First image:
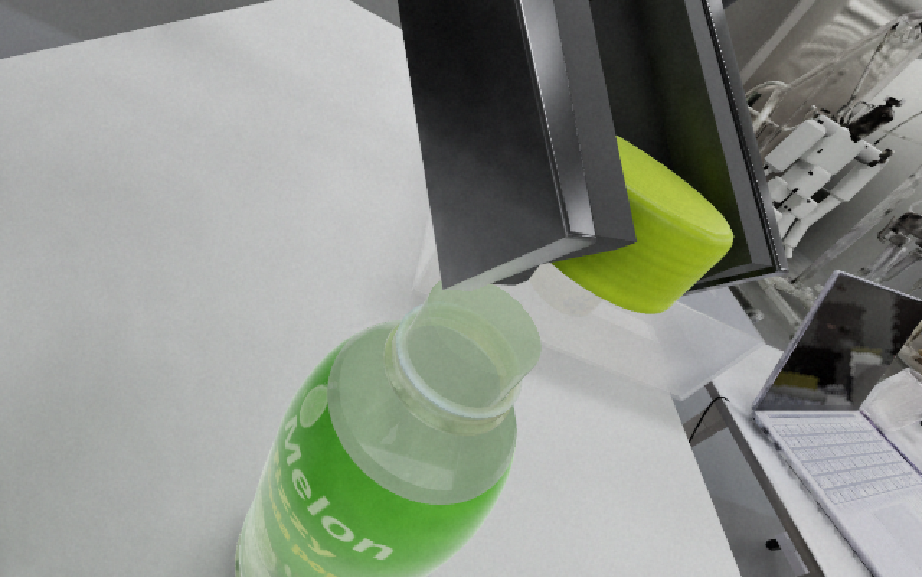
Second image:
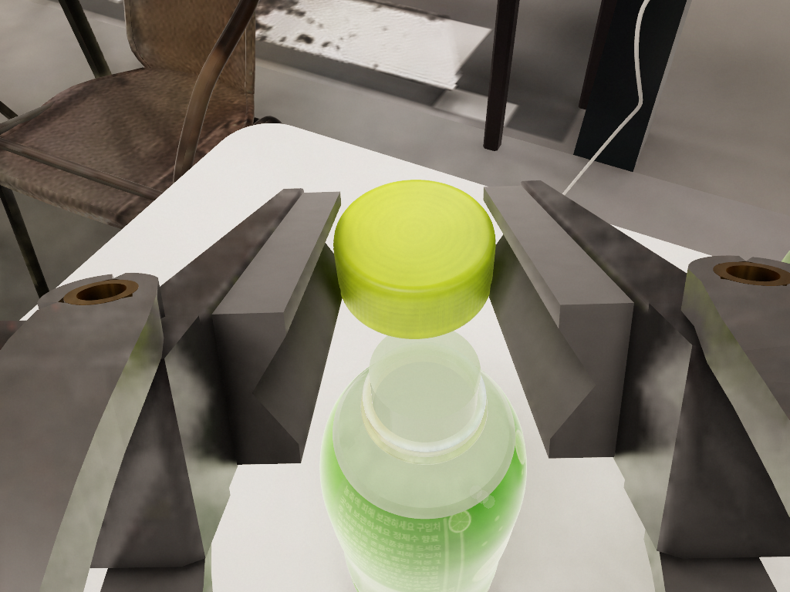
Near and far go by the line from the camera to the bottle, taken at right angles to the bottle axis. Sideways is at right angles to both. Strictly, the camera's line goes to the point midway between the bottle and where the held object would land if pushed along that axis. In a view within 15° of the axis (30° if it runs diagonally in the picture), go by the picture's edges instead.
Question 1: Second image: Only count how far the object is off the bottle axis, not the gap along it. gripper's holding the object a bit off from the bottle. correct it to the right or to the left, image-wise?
to the right
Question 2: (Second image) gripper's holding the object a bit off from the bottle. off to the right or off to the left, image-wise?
to the left
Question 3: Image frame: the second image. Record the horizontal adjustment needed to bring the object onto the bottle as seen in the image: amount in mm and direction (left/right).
2.2 mm right
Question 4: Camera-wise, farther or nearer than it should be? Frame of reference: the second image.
Farther
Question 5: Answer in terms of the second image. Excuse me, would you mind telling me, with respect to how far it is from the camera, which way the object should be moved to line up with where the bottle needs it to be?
Nearer the camera
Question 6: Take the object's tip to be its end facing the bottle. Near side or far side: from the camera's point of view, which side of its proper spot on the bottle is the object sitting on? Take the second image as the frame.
Far side
